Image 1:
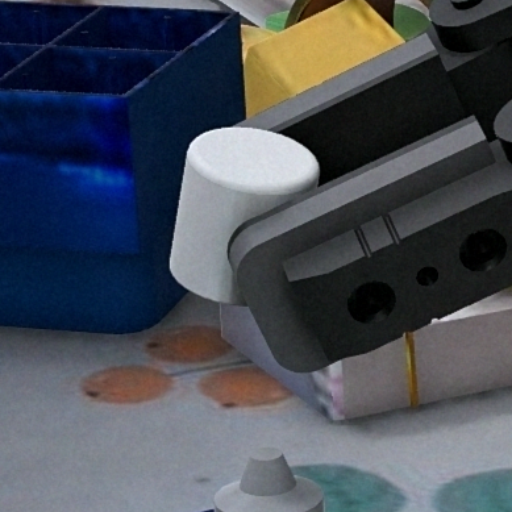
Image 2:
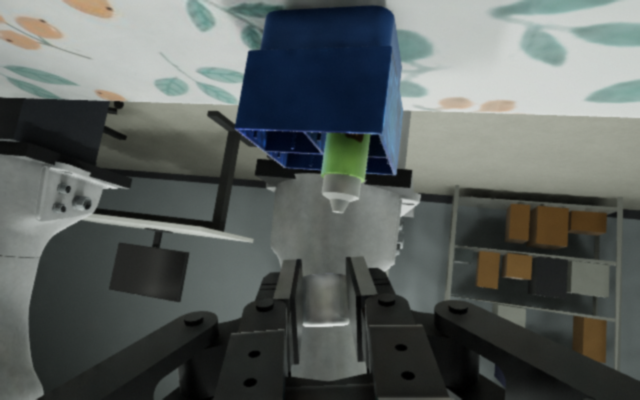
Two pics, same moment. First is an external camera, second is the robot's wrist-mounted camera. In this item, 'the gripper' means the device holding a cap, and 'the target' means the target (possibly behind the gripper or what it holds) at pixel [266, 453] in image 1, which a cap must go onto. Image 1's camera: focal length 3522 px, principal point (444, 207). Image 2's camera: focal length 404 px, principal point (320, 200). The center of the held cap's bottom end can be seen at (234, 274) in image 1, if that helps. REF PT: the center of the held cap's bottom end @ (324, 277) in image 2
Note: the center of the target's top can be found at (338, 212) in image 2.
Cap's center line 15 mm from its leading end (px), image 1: (251, 177)
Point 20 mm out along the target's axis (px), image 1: (257, 318)
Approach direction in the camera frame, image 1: [0.04, 0.94, 0.34]
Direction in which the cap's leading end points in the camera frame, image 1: [-0.17, 0.88, 0.45]
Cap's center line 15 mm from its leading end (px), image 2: (325, 316)
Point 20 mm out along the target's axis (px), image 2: (331, 262)
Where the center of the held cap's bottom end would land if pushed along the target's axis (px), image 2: (332, 212)
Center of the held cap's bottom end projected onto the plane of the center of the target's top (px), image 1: (245, 450)

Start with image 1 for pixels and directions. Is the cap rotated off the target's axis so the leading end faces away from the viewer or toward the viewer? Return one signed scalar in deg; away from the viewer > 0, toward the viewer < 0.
+8

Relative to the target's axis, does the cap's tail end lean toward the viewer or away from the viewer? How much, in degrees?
Toward, 8°

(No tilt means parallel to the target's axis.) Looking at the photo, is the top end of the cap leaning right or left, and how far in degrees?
Right, 12°

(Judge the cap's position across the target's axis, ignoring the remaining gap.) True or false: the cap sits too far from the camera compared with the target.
True
